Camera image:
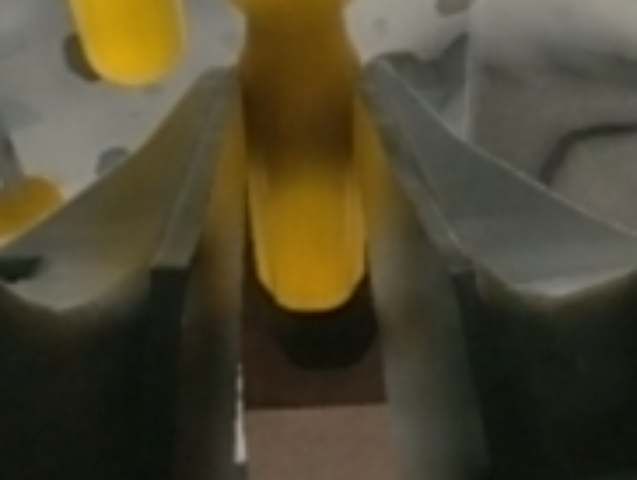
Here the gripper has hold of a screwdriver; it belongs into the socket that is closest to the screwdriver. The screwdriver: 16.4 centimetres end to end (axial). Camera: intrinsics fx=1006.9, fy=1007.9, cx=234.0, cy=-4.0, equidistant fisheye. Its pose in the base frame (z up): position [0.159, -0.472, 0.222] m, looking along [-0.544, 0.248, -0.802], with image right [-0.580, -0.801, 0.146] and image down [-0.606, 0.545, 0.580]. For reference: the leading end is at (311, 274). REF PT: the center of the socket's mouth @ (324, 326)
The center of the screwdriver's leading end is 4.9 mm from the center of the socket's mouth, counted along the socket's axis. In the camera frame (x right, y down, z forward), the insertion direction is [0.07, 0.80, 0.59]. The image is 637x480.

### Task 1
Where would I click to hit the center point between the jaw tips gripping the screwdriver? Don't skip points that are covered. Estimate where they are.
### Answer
(296, 42)
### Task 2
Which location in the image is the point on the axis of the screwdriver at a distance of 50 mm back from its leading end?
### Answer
(297, 54)
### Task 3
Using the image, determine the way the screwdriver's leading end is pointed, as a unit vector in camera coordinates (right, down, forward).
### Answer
[0.09, 0.80, 0.60]
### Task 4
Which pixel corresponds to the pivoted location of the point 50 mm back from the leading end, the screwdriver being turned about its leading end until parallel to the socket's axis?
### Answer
(304, 52)
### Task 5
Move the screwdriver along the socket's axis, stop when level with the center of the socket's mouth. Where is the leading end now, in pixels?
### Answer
(312, 291)
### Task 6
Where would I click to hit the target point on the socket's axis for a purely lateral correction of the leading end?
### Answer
(324, 309)
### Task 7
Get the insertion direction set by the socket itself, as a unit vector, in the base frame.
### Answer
[-0.85, 0.53, 0.00]
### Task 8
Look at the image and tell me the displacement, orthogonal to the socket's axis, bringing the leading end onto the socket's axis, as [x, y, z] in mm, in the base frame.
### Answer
[-0.3, -0.5, 7.8]
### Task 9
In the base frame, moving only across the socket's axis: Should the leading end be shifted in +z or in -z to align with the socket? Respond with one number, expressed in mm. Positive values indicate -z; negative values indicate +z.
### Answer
-7.8
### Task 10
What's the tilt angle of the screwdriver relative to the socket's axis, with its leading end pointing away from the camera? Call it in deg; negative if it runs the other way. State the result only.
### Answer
0
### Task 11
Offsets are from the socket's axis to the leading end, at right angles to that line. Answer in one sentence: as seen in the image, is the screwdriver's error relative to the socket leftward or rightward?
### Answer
Its error is leftward.
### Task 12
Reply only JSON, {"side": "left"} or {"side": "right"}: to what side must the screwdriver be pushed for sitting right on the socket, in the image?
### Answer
{"side": "right"}
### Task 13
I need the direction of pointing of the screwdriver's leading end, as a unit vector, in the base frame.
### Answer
[-0.86, 0.51, 0.00]
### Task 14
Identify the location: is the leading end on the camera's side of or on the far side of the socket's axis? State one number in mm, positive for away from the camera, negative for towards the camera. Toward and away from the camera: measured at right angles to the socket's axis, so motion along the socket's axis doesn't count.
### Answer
7.5
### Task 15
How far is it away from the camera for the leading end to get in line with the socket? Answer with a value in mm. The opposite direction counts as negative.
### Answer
-7.5
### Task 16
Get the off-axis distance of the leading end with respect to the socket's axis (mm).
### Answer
7.8 mm
